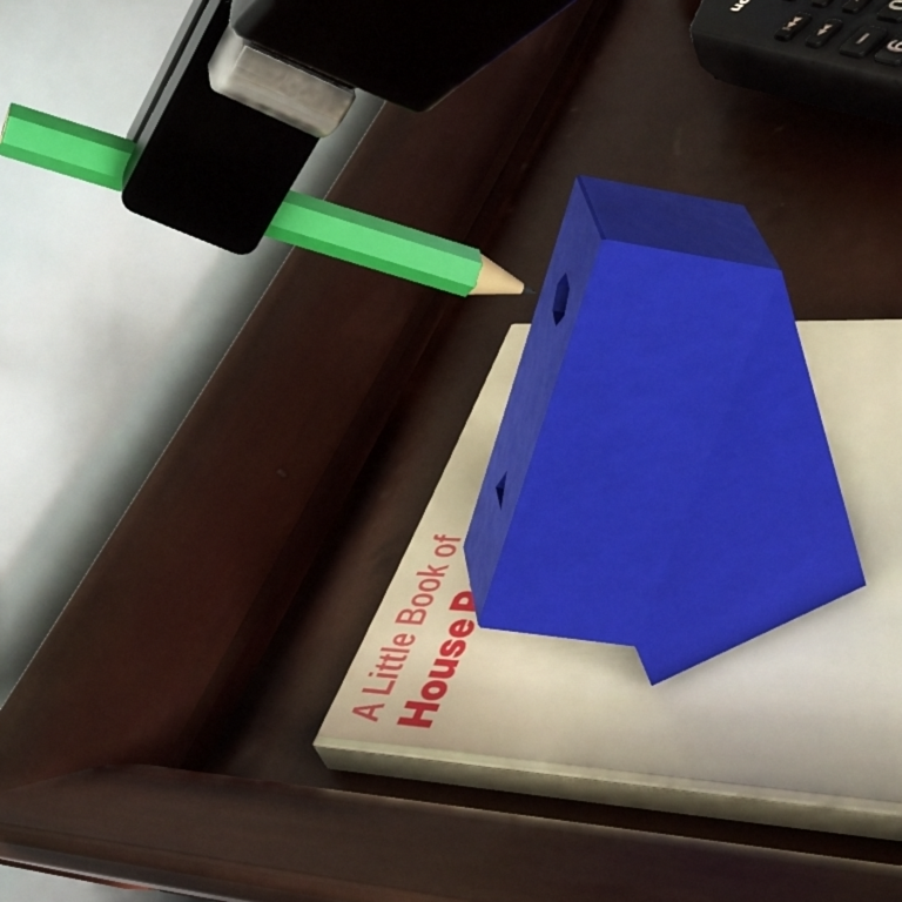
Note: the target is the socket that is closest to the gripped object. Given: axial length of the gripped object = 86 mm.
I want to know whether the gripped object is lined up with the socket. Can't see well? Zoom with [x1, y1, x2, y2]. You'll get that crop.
[350, 130, 610, 390]
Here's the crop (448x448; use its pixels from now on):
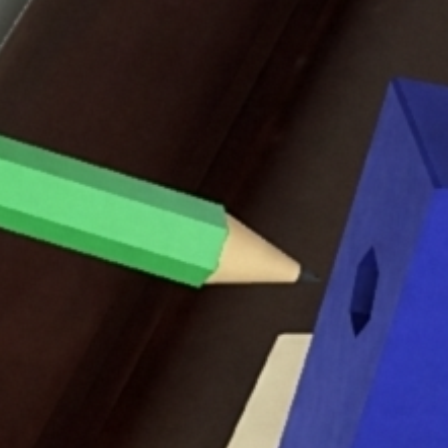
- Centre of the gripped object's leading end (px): (319, 280)
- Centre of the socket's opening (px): (363, 291)
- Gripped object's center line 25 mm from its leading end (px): (73, 204)
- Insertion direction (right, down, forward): [0.97, 0.14, 0.22]
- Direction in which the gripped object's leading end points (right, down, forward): [0.91, 0.25, 0.33]
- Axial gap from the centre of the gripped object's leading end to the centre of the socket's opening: 5 mm
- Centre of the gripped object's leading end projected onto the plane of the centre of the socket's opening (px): (369, 288)
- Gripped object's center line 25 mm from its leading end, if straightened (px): (60, 236)
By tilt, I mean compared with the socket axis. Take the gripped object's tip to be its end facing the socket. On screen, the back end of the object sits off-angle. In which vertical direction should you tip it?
Down
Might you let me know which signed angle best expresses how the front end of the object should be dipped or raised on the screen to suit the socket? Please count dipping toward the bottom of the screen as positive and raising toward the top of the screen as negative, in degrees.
-7°
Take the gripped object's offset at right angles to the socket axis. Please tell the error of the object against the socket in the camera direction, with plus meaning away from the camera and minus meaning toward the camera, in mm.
-2 mm
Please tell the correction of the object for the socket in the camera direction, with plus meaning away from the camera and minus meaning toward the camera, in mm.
+2 mm
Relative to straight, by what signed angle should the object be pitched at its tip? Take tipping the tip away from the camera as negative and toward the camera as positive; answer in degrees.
+6°
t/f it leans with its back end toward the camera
true
